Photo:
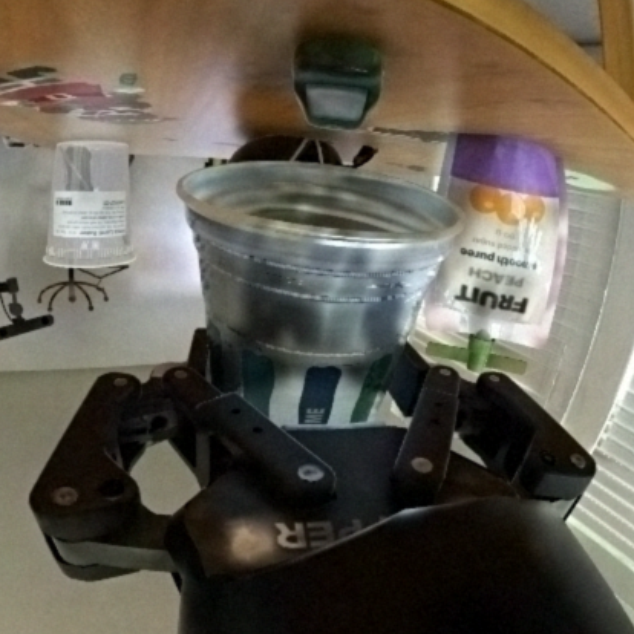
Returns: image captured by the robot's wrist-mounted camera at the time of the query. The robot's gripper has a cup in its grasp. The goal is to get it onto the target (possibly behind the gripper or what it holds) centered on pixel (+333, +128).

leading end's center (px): (323, 183)
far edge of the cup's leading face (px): (325, 163)
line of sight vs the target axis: 80°
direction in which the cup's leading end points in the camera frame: [0.03, -0.87, -0.49]
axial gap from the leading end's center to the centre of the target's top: 19.3 mm
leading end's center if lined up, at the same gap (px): (328, 184)
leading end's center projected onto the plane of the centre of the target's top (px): (327, 127)
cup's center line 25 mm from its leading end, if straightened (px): (315, 257)

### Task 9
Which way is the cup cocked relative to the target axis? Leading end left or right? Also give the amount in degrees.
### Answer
0°

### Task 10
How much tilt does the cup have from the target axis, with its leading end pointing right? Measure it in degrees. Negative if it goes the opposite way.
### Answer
0

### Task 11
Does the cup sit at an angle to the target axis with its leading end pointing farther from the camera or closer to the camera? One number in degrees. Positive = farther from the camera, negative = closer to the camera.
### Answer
-13

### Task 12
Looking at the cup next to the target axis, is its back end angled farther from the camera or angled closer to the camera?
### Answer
farther
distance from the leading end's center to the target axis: 1.9 mm
